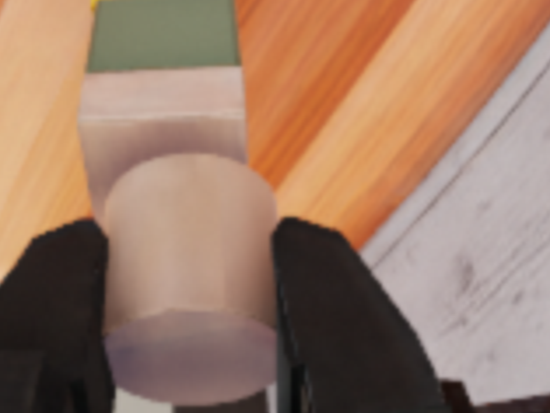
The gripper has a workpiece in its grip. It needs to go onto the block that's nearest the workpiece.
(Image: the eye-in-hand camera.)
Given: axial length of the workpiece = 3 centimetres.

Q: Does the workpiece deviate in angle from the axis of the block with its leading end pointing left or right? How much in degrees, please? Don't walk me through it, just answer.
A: 0 degrees
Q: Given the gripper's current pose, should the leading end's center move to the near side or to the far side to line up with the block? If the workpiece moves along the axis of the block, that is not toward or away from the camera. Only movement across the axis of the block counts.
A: Far side
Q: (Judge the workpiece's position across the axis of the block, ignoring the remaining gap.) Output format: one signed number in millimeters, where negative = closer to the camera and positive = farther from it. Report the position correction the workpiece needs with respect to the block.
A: 3.1
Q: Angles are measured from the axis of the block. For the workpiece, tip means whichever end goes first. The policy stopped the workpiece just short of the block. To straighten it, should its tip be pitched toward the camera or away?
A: Its tip should be pitched away from the camera.
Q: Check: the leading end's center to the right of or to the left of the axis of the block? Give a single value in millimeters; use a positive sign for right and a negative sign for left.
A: 4.4
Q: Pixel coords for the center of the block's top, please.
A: (166, 179)
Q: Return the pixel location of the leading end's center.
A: (191, 210)
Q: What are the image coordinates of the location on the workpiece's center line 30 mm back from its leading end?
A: (193, 362)
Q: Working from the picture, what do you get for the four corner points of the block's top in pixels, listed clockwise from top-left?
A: (74, 120), (247, 113), (249, 231), (95, 236)
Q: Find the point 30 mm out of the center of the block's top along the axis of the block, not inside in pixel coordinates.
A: (163, 308)
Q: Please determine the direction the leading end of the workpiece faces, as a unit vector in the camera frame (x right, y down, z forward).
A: [-0.03, -0.57, 0.82]
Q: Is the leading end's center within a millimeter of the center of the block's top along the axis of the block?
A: No
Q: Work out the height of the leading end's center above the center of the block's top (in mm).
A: 11.1 mm
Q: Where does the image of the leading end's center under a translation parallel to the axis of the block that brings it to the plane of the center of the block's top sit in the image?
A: (190, 167)
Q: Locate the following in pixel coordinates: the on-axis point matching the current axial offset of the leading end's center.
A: (165, 222)
